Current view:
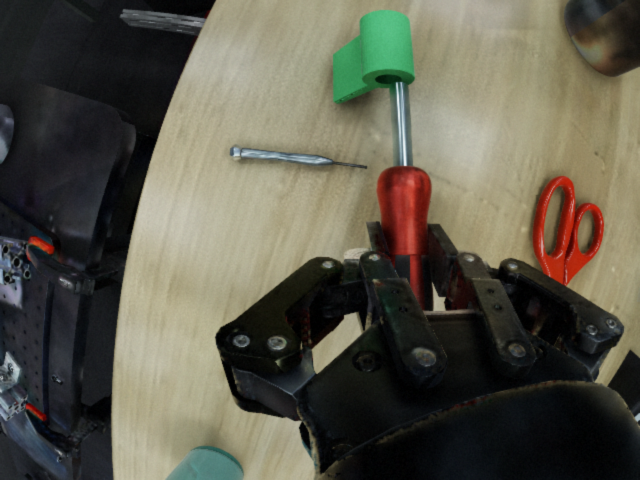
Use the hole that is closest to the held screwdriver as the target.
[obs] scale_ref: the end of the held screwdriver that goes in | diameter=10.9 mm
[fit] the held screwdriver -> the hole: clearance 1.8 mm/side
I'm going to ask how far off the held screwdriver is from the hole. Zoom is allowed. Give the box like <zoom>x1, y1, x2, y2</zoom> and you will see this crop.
<zoom>340, 60, 440, 160</zoom>
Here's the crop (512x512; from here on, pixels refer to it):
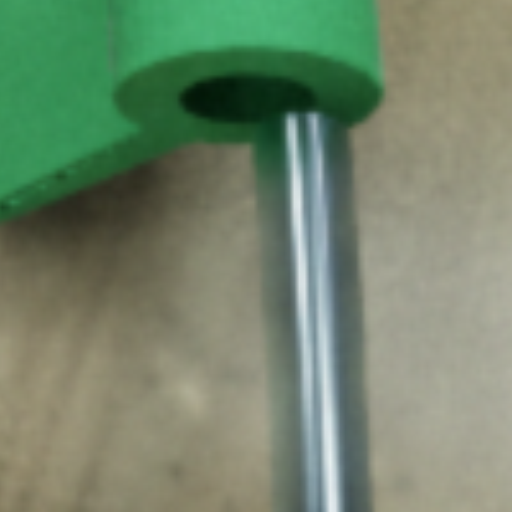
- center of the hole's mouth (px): (247, 99)
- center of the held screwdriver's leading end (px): (300, 133)
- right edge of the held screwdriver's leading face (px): (350, 131)
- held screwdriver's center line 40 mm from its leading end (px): (322, 478)
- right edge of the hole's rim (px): (316, 98)
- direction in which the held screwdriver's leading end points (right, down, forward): [0.00, -1.00, 0.02]
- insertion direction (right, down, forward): [0.00, -0.99, -0.10]
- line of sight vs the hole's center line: 68°
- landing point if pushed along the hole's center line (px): (300, 119)
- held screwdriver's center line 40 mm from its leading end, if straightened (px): (314, 488)
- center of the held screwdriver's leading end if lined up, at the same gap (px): (248, 113)
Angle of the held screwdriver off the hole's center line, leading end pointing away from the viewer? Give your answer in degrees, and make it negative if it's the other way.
7
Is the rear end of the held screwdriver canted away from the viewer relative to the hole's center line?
no
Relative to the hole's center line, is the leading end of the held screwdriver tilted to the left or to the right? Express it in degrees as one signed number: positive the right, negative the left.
-1
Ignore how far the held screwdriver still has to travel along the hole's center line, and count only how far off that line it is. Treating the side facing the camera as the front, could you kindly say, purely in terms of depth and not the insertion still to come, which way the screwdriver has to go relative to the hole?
Toward the front
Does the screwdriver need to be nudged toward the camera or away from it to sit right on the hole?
Toward it
